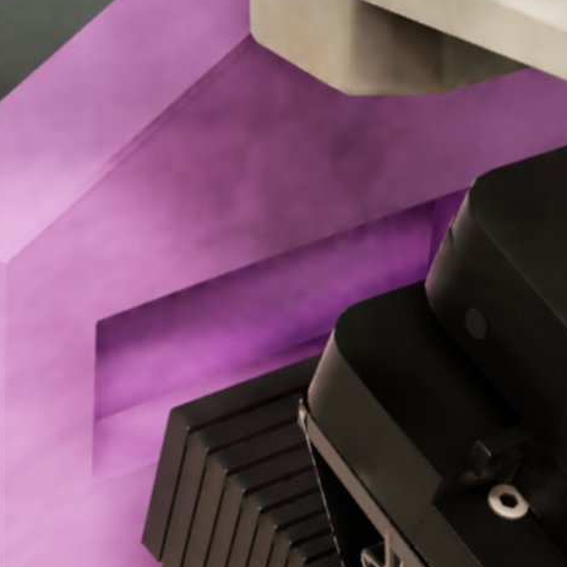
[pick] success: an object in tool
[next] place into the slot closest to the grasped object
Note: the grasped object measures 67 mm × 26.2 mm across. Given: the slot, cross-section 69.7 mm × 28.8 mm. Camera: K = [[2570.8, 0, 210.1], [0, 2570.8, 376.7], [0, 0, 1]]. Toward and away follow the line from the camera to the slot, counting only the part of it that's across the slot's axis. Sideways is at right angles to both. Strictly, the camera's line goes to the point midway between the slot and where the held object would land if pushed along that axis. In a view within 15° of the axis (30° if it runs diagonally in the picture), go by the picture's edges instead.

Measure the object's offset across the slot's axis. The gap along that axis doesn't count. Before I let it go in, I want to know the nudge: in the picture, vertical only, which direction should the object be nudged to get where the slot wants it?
Up

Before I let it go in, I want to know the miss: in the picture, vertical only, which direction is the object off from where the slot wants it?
Down

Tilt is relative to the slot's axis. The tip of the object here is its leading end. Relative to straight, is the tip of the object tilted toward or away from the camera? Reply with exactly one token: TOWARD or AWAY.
TOWARD

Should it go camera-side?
No.

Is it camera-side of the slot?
Yes.

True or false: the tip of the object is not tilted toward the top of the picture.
False

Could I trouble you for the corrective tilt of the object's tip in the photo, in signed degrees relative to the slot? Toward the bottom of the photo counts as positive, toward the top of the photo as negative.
+5.3°

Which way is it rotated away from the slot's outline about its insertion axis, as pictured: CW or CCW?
CW
